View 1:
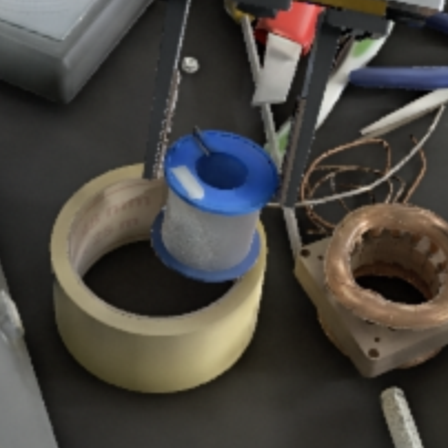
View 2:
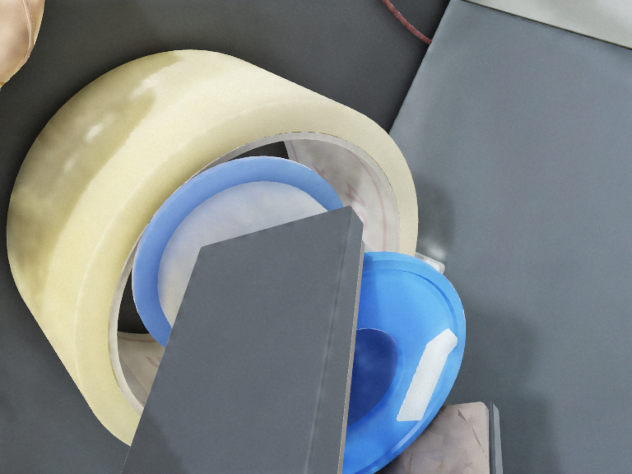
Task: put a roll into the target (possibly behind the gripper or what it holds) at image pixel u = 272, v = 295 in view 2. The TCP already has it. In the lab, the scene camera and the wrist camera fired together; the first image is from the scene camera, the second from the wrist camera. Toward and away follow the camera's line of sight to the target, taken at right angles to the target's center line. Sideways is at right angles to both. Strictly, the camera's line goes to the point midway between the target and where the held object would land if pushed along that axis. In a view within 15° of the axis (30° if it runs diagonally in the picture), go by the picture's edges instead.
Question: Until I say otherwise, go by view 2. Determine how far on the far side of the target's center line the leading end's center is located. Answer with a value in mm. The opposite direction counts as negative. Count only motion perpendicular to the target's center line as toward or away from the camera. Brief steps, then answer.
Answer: View 2: leading end at [245, 263], target at [272, 295]
View 1: leading end at [205, 240], target at [159, 243]
Let g be the gap along the axis, d the offset away from view 2's camera, and s the offset downward in view 2
s ≈ -1.5 mm
In view 2 it looks -8.9 mm out along the axis: 0.71 g + 0.7 d = -8.9
In view 1 it looks 20.3 mm across the axis (right is positive): -1.0 d + 0.06 s = 20.3
Solving: g = 7.6 mm, d = -20.4 mm
Answer: -20.4

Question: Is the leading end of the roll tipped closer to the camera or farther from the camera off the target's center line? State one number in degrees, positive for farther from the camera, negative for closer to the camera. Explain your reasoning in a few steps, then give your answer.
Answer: If it were straight, the roll would be seen about 42° from end-on
It's seen about 37° from end-on
Its back end leans 42 - 37 = 5° closer to the camera, so its leading end points farther from the camera
Answer: 5

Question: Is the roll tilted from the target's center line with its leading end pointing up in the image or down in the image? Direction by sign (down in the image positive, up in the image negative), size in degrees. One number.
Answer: -6

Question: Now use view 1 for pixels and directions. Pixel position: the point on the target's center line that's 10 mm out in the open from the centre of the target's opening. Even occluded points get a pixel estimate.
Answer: [160, 230]

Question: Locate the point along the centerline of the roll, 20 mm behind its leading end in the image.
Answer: [212, 209]

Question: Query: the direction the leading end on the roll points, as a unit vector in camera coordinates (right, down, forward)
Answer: [-0.20, 0.71, 0.67]

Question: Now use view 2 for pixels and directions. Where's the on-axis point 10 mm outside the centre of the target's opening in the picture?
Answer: [295, 315]

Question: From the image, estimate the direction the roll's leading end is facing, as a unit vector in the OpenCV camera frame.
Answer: [-0.46, -0.44, 0.77]

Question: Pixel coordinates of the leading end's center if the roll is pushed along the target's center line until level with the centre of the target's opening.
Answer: [228, 248]

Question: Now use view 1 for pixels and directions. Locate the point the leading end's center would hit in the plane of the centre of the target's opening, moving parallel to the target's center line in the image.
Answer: [204, 250]
